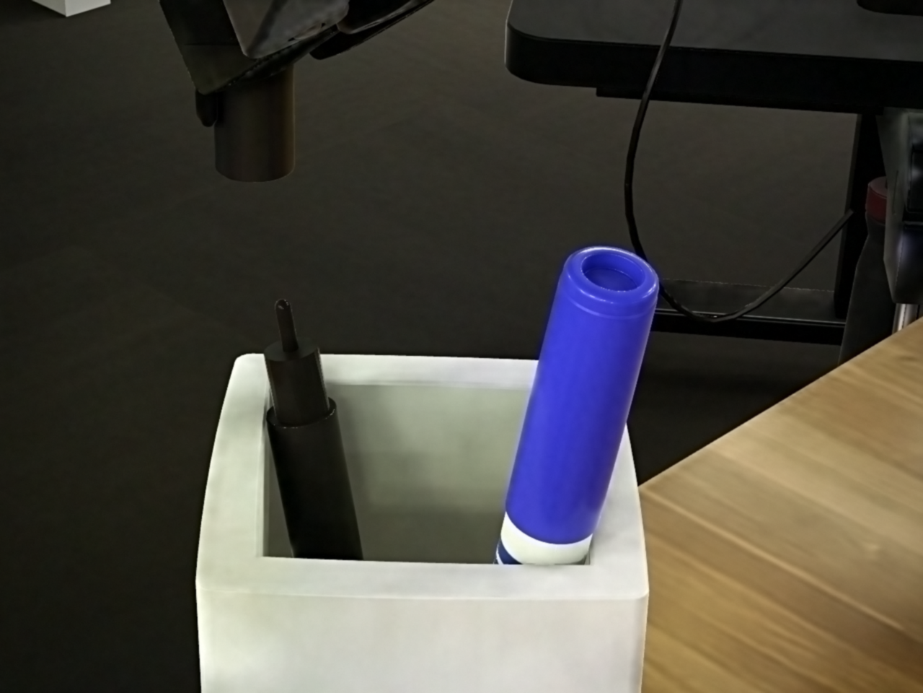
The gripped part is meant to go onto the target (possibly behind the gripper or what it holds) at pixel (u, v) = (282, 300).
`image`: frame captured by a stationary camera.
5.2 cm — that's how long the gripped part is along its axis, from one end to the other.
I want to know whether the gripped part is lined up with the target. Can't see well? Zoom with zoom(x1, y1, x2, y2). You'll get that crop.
zoom(80, 20, 390, 330)
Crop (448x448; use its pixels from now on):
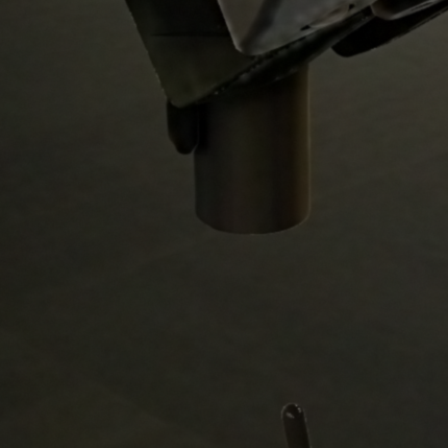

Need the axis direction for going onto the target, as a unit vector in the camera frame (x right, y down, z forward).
[-0.03, 0.87, 0.50]

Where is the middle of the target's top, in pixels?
x=292, y=405

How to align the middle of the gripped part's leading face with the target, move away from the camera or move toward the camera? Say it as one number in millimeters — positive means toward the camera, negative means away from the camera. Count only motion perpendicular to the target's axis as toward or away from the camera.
-1.3

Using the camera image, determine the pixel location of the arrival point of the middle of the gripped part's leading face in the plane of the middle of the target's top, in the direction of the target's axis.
x=257, y=411

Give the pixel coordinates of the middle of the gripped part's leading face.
x=252, y=212

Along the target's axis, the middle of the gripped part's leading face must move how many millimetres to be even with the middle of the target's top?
24.5 mm

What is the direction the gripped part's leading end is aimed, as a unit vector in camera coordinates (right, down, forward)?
[-0.03, 0.88, 0.48]

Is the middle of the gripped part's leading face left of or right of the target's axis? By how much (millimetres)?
4.0 mm left

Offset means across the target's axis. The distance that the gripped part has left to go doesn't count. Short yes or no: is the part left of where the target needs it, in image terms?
Yes

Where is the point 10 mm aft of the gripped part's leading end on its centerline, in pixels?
x=250, y=126

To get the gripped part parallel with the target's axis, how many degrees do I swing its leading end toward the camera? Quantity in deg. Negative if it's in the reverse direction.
-1
